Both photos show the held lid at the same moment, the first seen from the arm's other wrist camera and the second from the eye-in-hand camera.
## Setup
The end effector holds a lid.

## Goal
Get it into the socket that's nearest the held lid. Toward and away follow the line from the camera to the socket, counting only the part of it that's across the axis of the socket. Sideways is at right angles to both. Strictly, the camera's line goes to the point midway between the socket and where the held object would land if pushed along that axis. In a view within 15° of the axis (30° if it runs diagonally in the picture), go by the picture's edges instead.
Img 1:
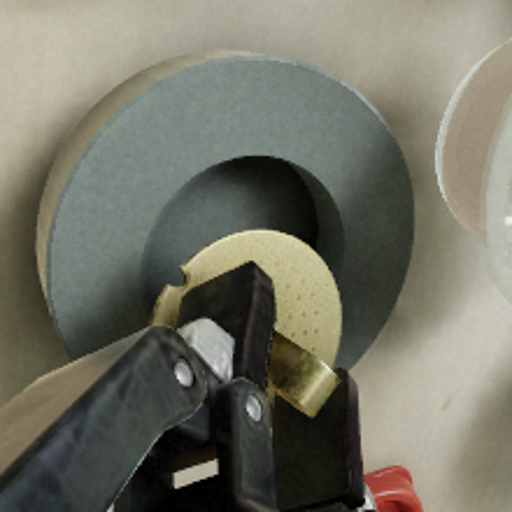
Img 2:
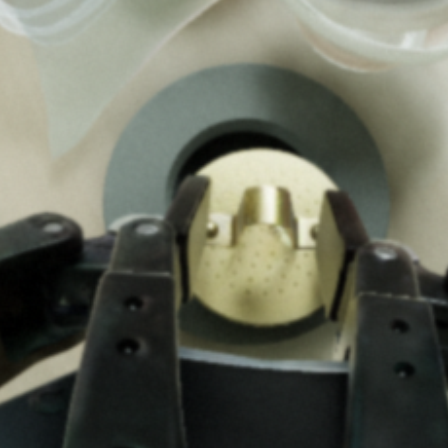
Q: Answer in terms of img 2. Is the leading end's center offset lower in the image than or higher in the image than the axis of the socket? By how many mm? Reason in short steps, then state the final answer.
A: Leading end at [263, 234], socket at [247, 197]
Gap along the axis ≈ 17.7 mm
Pushed straight in, it lands at [260, 237]
Its miss has a component of 40.5 px toward the bottom of the picture
Scale that way ≈ 2.76 px/mm
Offset = 40.5 / 2.76 = 14.7 mm
=> 14.7 mm lower
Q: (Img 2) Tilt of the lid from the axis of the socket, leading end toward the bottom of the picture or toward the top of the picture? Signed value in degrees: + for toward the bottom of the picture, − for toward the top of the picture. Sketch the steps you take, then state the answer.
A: Leading end at [263, 234]
30 mm back along its center line: [271, 201]
If it were straight, that would be at [269, 227]
The difference has a component of 26.0 px toward the top of the picture
At about 3.96 px/mm, that's 26.0 / 3.96 = 6.6 mm
Its tail end leans asin(6.6 / 30) = 13° that way, so its leading end points toward the bottom of the picture
=> +13
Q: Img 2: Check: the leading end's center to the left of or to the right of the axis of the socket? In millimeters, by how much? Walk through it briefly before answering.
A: Leading end at [263, 234], socket at [247, 197]
Gap along the axis ≈ 17.7 mm
Pushed straight in, it lands at [260, 237]
Its miss has a component of 13.7 px to the right
Scale that way ≈ 2.8 px/mm
Offset = 13.7 / 2.8 = 4.9 mm
=> 4.9 mm right
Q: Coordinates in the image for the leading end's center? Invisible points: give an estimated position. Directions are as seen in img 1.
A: [246, 343]
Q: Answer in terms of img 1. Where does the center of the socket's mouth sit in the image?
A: [247, 266]
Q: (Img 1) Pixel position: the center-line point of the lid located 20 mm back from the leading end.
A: [292, 367]
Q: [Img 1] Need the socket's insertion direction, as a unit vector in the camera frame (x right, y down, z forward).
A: [-0.34, -0.41, 0.85]
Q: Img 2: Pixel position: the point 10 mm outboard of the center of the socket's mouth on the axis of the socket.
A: [247, 192]
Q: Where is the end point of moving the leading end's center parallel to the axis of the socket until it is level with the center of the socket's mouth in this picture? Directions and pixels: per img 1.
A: [222, 315]
